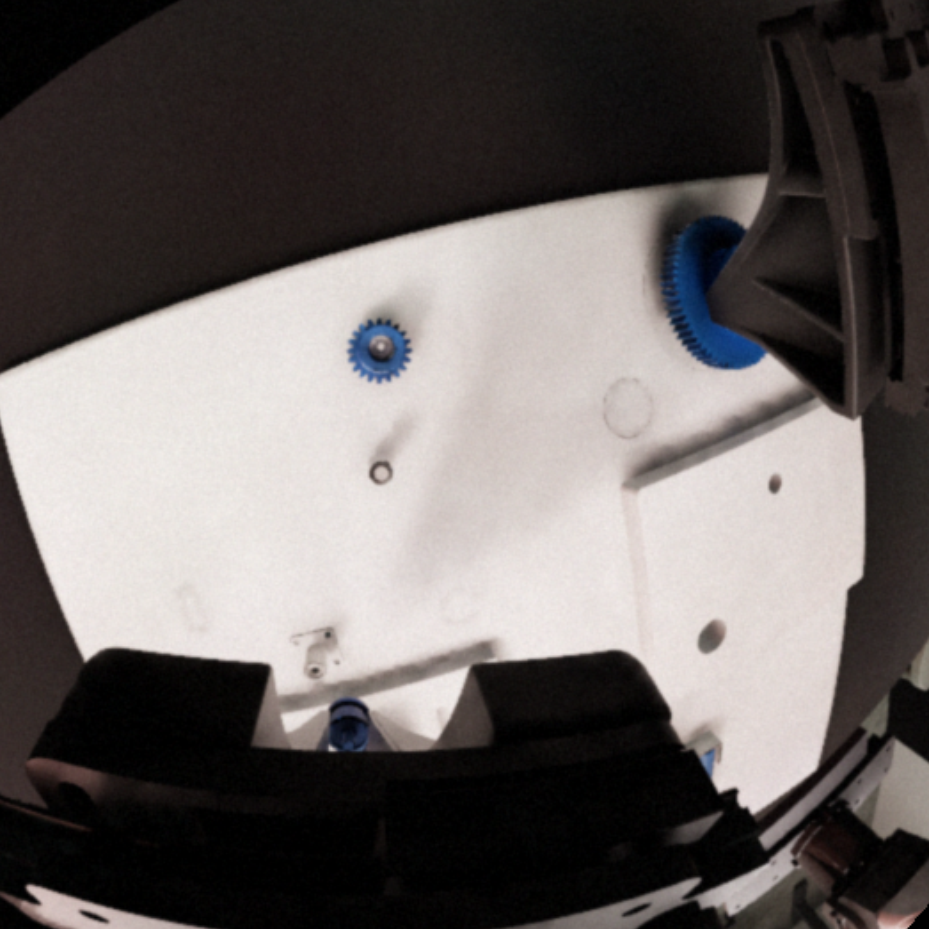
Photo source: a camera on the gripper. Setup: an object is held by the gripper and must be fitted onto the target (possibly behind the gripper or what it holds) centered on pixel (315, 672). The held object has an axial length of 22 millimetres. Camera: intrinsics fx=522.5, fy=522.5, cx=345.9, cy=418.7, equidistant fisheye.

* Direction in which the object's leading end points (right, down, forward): [-0.01, 0.15, 0.99]
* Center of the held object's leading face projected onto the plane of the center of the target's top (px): (347, 680)
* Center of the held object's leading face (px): (348, 716)
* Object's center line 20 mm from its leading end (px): (348, 742)
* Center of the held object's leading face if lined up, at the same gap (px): (311, 707)

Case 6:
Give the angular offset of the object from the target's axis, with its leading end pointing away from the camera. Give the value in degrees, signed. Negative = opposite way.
11.9

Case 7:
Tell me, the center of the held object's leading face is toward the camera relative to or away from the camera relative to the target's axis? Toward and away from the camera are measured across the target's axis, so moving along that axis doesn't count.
Away
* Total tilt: 11.9°
